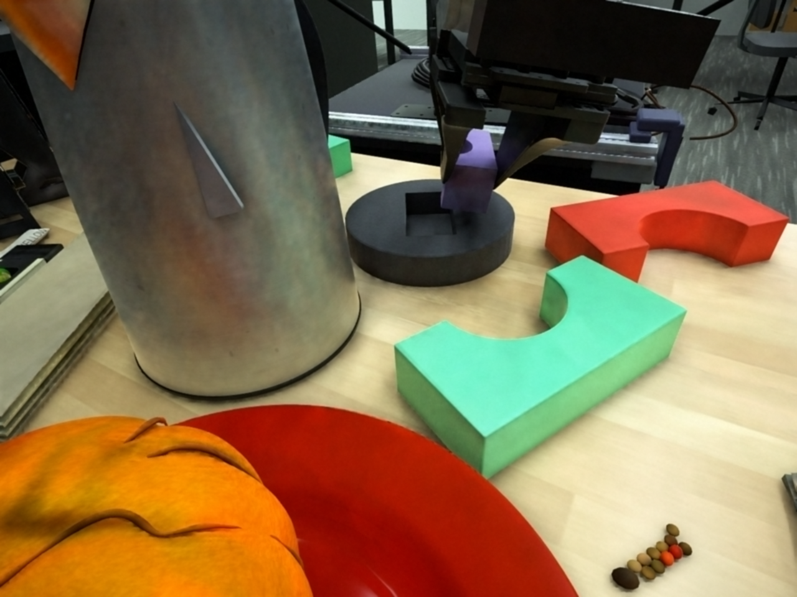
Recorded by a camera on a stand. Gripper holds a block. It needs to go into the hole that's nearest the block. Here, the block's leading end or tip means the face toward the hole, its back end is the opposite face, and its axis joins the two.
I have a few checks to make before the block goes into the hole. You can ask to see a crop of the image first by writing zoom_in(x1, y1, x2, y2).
zoom_in(400, 100, 590, 290)
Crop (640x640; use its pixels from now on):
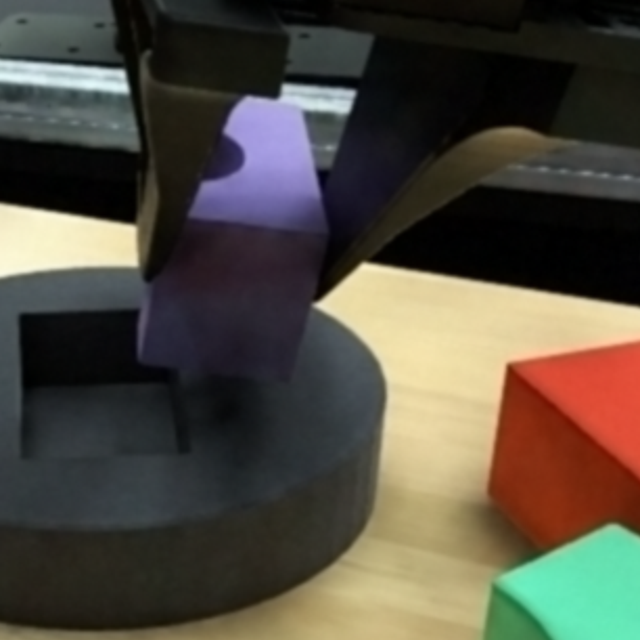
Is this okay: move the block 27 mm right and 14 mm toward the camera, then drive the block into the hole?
Not yet. That move goes the wrong way. Swing the block's back end 9.2° left and 3.1° away from the camera, pivoting on its leading end. Turn it 2.0° counterclockwise, as seen from its back end. Shift the block 27 mm left and 14 mm toward the camera. Then slide it straight in.
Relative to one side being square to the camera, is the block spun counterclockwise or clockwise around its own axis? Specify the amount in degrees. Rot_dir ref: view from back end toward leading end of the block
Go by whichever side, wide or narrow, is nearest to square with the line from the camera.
Counterclockwise, 8.0°
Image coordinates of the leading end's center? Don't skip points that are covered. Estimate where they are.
[208, 298]
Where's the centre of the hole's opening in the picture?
[98, 377]
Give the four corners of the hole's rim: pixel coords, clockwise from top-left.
[18, 313], [169, 307], [192, 453], [14, 459]
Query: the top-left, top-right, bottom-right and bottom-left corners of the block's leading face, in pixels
[135, 223], [269, 240], [292, 384], [138, 365]
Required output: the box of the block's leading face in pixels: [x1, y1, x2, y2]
[135, 223, 292, 384]
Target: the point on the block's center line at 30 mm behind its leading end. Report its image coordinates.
[232, 184]
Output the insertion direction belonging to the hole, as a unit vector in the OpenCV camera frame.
[0.05, 0.80, 0.60]
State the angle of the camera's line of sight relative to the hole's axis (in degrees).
63.3°
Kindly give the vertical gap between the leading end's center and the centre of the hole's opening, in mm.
15 mm
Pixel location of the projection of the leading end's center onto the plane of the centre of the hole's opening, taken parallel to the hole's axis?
[206, 352]
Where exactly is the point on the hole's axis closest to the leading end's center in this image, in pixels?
[97, 323]
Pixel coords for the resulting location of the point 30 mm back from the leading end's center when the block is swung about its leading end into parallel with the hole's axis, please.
[212, 180]
